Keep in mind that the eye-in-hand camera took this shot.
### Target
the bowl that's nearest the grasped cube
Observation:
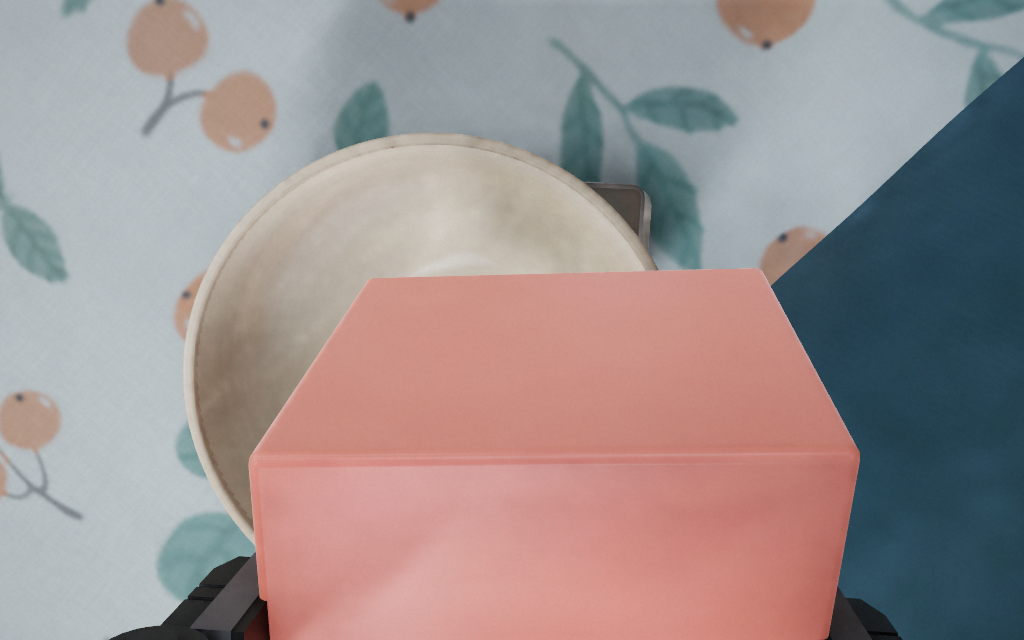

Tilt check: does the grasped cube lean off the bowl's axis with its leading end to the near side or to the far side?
Near side
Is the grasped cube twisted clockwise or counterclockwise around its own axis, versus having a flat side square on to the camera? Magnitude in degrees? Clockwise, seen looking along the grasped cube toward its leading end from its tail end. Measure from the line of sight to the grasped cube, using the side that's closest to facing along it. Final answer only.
Counterclockwise, 1°
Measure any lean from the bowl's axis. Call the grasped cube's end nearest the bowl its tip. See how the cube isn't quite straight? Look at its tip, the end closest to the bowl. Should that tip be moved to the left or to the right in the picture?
Left
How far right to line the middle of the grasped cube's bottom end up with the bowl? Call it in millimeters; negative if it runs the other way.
-26
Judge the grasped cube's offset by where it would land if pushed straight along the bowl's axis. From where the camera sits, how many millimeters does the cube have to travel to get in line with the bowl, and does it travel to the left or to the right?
26 mm, to the left
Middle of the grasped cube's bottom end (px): (552, 451)
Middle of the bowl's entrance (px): (434, 391)
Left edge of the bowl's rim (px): (192, 358)
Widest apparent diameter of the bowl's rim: 483 px
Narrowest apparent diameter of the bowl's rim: 464 px
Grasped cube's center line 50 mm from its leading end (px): (540, 619)
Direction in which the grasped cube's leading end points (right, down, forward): [0.07, -0.36, 0.93]
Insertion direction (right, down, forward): [0.02, -0.20, 0.98]
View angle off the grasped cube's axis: 29°
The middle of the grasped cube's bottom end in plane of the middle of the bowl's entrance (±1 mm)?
No
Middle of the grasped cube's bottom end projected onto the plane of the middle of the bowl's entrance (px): (548, 397)
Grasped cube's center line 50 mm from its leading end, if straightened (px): (561, 568)
